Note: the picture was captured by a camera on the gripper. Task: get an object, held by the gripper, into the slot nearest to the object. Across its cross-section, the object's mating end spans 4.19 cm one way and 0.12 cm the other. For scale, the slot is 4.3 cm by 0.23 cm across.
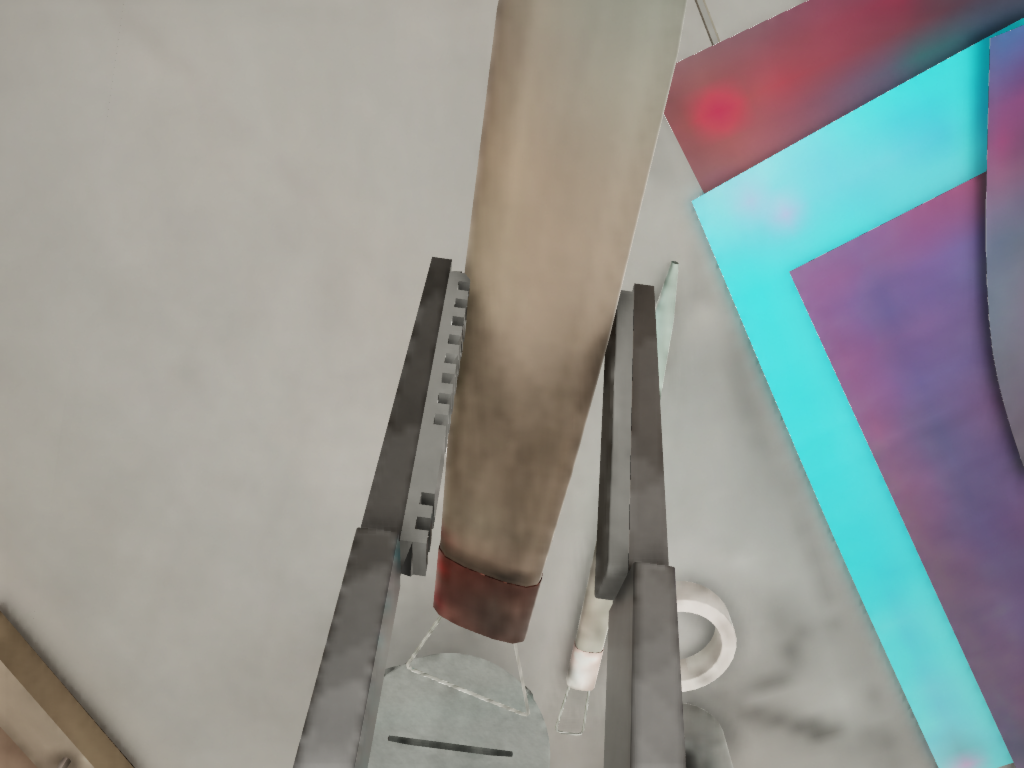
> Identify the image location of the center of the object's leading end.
(466, 692)

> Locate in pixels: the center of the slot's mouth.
(450, 746)

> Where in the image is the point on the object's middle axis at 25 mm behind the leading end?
(473, 656)

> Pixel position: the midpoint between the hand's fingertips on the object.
(539, 298)

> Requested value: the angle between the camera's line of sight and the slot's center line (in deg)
21

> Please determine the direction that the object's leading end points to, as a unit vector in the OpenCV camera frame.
[-0.12, 0.68, 0.72]

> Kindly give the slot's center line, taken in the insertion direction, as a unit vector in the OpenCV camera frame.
[-0.12, 0.69, 0.72]

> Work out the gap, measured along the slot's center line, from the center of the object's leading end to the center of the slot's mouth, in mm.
34

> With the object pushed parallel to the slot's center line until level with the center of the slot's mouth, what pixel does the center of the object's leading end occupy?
(458, 735)

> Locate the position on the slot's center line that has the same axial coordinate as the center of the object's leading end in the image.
(458, 704)

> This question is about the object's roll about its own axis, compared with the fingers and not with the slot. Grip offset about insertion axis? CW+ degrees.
+15°

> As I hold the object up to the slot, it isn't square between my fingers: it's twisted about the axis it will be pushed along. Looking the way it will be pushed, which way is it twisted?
Clockwise

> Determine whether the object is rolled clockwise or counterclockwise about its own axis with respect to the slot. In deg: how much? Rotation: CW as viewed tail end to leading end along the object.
15° clockwise

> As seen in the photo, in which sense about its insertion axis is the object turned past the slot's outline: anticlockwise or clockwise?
clockwise

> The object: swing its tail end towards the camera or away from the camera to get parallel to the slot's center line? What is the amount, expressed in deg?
1° away

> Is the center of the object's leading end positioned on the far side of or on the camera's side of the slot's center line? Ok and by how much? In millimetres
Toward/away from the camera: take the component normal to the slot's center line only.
4 mm to the far side

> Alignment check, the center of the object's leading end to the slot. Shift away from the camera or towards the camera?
Towards
